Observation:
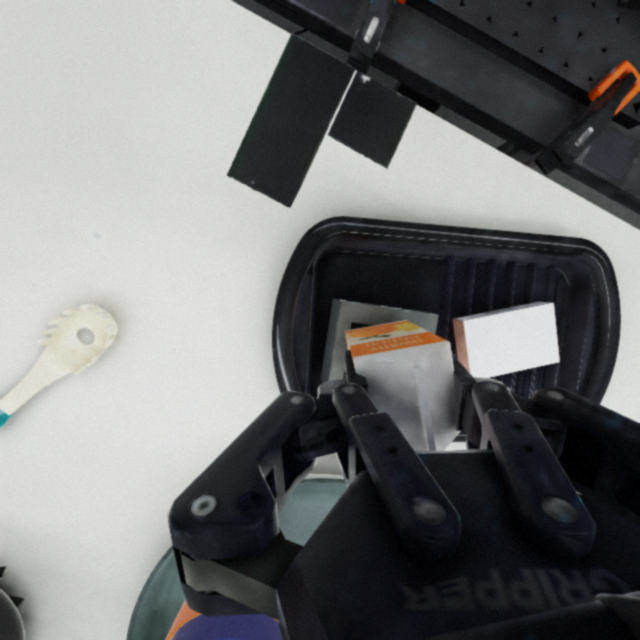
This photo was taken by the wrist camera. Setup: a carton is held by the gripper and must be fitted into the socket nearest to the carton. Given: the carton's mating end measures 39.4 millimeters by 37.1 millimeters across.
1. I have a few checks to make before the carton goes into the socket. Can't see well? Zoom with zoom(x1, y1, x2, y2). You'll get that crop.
zoom(290, 200, 570, 480)
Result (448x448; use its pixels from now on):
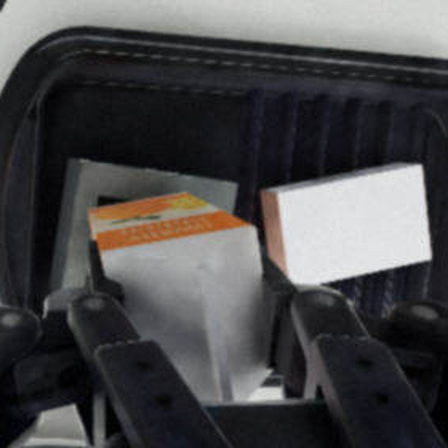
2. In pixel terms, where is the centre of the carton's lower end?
x=144, y=246
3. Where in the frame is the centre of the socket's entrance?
x=139, y=248
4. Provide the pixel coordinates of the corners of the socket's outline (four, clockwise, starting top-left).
x=98, y=195, x=193, y=208, x=178, y=298, x=83, y=287
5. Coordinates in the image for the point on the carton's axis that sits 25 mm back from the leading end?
x=154, y=260
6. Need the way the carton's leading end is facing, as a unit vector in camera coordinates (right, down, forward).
[0.03, -0.11, 0.99]
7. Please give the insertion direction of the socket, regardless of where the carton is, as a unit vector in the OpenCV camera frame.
[-0.11, -0.10, 0.99]
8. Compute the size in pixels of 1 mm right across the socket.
2.4
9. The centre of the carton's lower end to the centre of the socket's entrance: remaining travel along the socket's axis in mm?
8.3 mm
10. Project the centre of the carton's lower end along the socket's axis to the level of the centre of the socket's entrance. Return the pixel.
x=138, y=242
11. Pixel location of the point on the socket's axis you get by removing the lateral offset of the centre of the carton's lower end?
x=145, y=252
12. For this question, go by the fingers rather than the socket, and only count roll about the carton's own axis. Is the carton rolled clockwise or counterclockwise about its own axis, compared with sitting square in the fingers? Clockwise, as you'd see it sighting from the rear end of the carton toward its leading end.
counterclockwise
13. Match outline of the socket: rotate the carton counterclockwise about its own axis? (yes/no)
no
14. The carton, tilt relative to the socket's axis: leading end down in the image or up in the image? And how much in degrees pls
0 degrees
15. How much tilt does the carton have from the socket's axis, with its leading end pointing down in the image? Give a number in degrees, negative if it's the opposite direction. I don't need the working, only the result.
0
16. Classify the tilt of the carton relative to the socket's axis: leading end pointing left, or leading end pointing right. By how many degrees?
8 degrees right
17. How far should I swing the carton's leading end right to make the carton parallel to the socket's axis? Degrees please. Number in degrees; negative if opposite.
-8
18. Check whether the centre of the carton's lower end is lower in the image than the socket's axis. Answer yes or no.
no
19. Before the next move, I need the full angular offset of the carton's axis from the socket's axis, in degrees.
8
